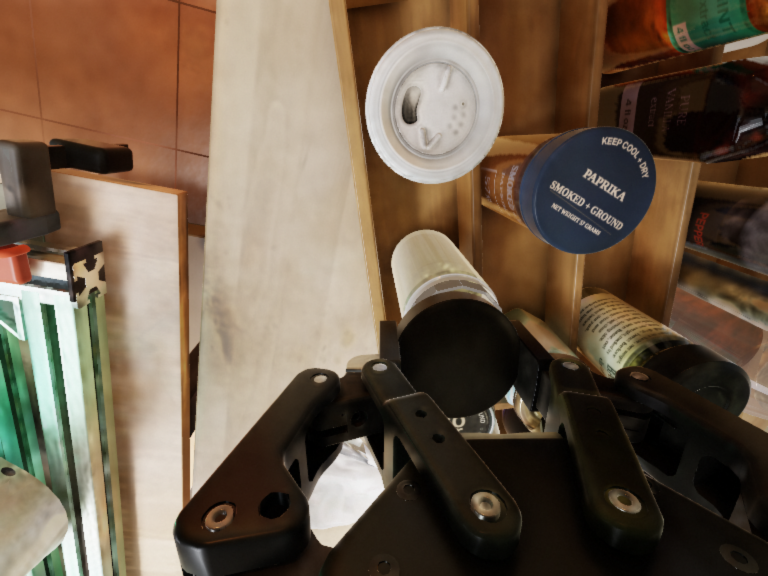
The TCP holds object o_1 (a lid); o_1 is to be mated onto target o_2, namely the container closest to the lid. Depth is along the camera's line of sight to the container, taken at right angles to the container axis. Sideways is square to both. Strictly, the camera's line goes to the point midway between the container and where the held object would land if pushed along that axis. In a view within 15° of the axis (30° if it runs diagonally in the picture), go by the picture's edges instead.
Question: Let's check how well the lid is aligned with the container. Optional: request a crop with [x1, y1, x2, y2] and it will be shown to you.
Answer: [300, 210, 540, 450]
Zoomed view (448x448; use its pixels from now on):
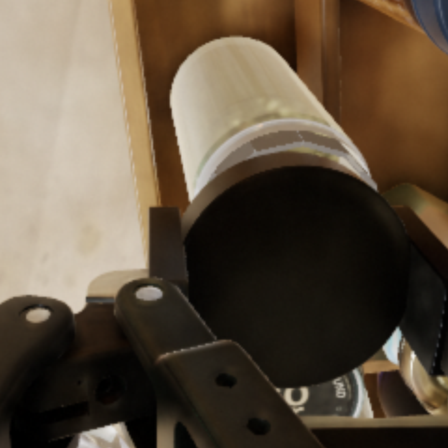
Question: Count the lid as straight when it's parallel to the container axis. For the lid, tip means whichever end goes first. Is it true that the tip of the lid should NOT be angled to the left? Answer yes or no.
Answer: yes
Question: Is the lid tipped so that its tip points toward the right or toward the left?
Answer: Its tip points toward the left.
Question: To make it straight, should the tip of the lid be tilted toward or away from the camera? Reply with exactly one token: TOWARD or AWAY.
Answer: TOWARD
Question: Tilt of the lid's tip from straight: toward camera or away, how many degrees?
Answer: Away, 8°
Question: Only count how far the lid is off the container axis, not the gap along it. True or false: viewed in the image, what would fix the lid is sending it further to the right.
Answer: True
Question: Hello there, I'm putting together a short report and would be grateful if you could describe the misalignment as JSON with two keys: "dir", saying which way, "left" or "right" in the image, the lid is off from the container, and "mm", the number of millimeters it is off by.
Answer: {"dir": "left", "mm": 5.4}
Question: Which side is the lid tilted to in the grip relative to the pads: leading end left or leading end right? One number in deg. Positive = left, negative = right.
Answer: 1
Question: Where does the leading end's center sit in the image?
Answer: (282, 259)
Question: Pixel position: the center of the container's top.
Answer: (292, 224)
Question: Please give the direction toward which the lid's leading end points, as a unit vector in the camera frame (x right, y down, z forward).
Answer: [-0.04, -0.23, 0.97]
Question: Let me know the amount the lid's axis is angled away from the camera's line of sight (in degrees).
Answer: 26°
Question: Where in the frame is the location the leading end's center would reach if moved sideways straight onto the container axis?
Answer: (307, 257)
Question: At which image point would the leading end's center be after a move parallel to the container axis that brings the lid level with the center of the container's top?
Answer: (269, 226)
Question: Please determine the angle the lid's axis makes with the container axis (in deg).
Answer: 9°
